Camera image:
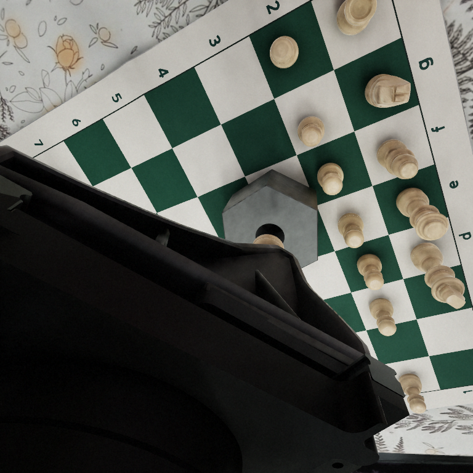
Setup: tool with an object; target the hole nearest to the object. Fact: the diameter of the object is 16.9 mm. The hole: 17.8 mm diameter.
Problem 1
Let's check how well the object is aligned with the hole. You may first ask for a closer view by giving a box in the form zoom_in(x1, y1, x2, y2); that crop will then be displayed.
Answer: zoom_in(240, 180, 340, 280)
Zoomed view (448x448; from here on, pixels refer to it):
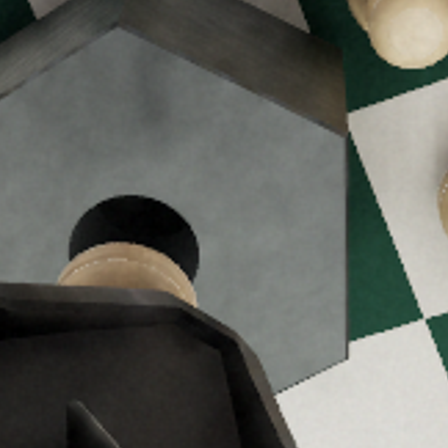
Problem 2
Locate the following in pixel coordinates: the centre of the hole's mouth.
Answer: (133, 255)
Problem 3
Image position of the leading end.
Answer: (124, 306)
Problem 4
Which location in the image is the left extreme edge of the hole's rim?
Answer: (69, 240)
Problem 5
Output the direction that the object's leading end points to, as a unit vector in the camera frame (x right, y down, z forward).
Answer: [0.19, -0.44, 0.88]
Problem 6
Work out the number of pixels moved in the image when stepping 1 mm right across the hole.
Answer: 7.4
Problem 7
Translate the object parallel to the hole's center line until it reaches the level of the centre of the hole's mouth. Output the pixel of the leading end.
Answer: (147, 206)
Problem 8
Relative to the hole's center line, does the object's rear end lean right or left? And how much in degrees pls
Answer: 0 degrees
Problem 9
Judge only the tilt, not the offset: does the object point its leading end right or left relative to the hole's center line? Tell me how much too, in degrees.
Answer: 0 degrees
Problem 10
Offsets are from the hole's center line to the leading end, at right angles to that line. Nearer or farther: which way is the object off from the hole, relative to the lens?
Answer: Nearer
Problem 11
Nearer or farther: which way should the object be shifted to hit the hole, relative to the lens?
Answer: Farther
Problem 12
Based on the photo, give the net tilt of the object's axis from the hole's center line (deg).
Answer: 1 degree
